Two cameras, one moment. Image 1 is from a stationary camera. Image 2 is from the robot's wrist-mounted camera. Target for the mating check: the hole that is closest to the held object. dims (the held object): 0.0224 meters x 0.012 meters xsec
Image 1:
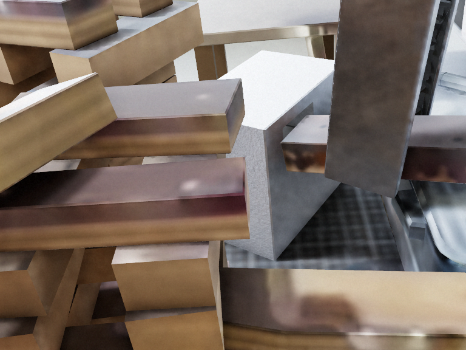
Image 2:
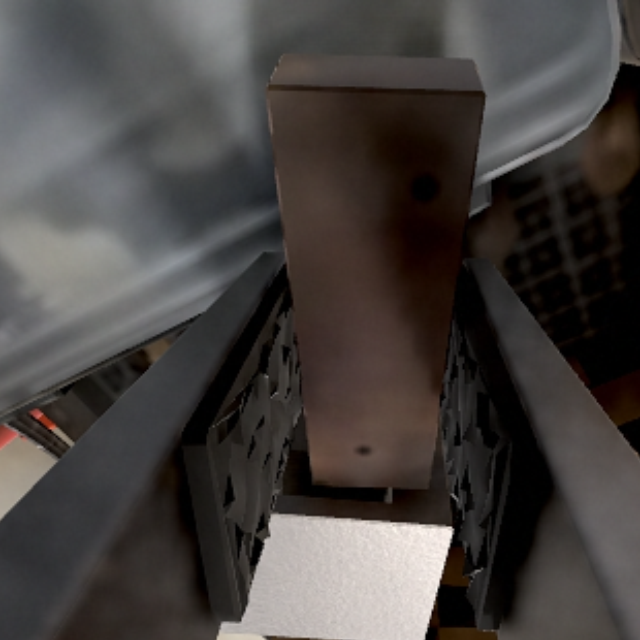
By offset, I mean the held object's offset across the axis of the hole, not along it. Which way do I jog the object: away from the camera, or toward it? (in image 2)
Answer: toward
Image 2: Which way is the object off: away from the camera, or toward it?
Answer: away
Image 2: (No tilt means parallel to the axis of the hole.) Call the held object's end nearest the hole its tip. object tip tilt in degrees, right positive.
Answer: 4
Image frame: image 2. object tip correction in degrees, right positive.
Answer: -4
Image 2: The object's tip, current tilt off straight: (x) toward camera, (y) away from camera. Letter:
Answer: y
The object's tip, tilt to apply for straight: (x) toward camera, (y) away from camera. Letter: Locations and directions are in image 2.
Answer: x
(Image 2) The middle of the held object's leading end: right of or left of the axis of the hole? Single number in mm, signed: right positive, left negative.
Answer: 7.5
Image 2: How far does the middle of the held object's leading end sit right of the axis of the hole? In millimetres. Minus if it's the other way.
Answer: 7.5
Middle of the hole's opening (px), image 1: (299, 130)
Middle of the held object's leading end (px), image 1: (296, 142)
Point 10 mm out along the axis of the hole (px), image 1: (323, 135)
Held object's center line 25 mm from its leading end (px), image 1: (361, 144)
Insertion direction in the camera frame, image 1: [-0.82, -0.24, 0.52]
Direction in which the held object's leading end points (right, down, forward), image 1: [-0.83, -0.07, 0.55]
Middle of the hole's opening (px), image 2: (333, 474)
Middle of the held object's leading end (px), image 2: (371, 464)
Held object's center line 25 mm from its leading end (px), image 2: (373, 368)
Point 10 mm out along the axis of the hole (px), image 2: (335, 436)
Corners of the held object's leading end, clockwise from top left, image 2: (318, 440), (427, 443), (429, 490), (312, 486)
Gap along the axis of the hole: 3.0 mm
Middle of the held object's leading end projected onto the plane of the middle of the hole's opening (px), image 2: (370, 475)
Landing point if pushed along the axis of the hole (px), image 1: (289, 140)
